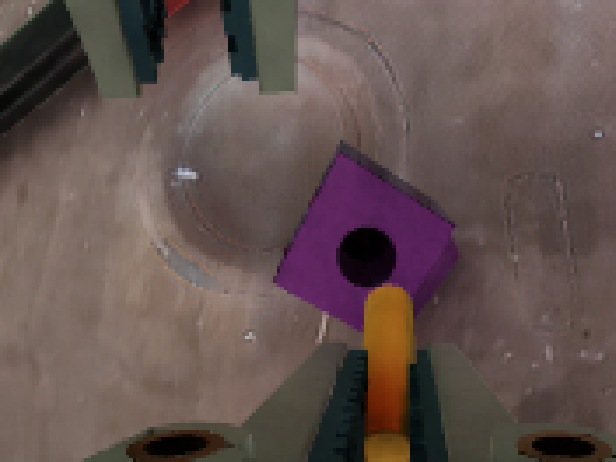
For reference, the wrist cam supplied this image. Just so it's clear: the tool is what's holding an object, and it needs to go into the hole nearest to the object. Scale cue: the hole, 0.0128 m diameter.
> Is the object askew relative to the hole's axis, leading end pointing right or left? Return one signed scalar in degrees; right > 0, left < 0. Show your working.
Leading end at [388, 299]
30 mm back along its center line: [387, 395]
If it were straight, that would be at [399, 352]
The difference has a component of 12.0 px left
At about 6.3 px/mm, that's 12.0 / 6.3 = 1.9 mm
Its tail end leans asin(1.9 / 30) = 4° that way, so its leading end points right
=> 4
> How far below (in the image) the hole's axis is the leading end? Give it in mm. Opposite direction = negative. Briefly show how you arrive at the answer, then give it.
Leading end at [388, 299], hole at [366, 257]
Gap along the axis ≈ 17.4 mm
Pushed straight in, it lands at [384, 277]
Its miss has a component of 20.2 px down in the image
Scale that way ≈ 4.7 px/mm
Offset = 20.2 / 4.7 = 4.3 mm
=> 4.3
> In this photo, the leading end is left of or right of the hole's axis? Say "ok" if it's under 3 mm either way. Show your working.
Leading end at [388, 299], hole at [366, 257]
Gap along the axis ≈ 17.4 mm
Pushed straight in, it lands at [384, 277]
Its miss has a component of 17.3 px right
Scale that way ≈ 4.62 px/mm
Offset = 17.3 / 4.62 = 3.7 mm
=> right
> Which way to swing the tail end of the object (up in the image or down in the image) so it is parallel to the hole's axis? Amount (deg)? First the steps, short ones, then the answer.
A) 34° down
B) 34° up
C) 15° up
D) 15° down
Leading end at [388, 299]
30 mm back along its center line: [387, 395]
If it were straight, that would be at [399, 352]
The difference has a component of 45.8 px down in the image
At about 5.91 px/mm, that's 45.8 / 5.91 = 7.7 mm
Its tail end leans asin(7.7 / 30) = 15° that way, so its leading end points up in the image
=> C
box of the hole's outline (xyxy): [336, 226, 396, 287]
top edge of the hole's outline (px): [365, 226]
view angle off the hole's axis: 12°
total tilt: 15°
